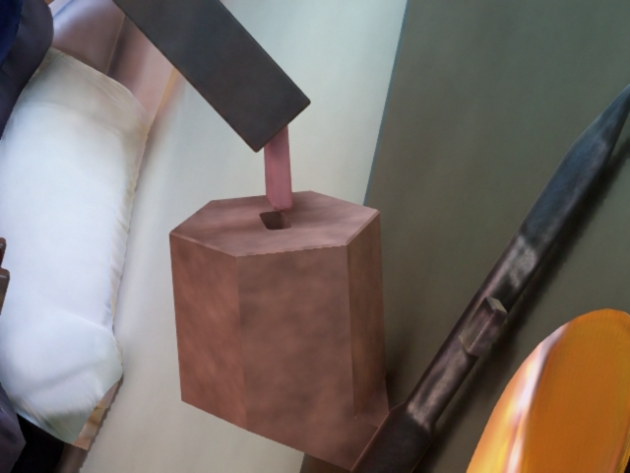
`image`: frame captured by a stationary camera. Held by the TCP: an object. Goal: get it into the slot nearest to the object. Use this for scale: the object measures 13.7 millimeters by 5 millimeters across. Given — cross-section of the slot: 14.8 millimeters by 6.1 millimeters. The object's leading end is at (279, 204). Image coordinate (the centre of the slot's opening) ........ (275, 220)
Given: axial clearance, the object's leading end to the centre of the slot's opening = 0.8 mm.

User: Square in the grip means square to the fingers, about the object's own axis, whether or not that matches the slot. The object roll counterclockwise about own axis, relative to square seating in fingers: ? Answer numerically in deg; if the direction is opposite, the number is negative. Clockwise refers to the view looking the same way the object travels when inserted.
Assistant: -1.4

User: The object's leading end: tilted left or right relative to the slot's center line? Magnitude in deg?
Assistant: left, 0.2 deg
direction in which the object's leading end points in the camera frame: [0.04, 0.96, 0.29]

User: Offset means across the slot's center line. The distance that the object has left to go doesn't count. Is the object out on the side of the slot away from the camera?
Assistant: Yes

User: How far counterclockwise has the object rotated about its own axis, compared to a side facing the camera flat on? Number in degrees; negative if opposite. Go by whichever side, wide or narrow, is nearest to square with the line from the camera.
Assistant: 8.8
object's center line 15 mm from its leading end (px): (276, 144)
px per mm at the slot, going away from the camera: 1.3

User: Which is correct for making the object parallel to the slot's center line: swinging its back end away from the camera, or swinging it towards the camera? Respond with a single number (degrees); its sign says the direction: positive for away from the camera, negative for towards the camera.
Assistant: -1.0
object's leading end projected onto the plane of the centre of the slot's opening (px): (279, 207)
